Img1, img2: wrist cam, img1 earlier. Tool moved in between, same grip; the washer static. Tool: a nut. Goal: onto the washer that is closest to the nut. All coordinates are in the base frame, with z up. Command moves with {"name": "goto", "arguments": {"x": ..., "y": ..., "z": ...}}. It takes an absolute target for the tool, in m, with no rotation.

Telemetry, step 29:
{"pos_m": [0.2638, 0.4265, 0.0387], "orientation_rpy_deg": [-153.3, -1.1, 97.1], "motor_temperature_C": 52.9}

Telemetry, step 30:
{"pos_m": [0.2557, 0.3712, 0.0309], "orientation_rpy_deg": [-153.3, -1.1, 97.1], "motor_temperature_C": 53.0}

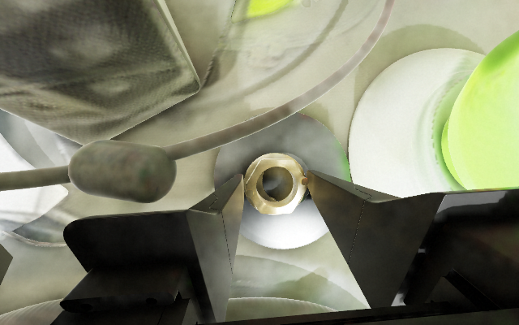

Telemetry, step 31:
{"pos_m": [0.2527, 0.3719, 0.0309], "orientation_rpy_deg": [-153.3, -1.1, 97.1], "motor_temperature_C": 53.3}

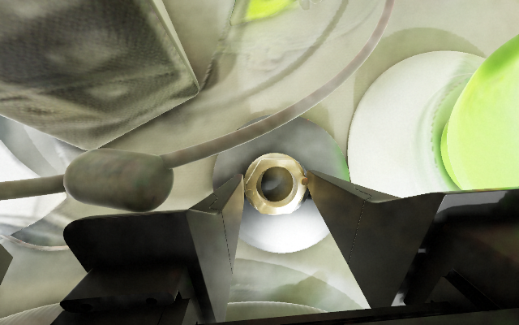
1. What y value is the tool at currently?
0.3719
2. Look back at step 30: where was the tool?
[0.2557, 0.3712, 0.0309]
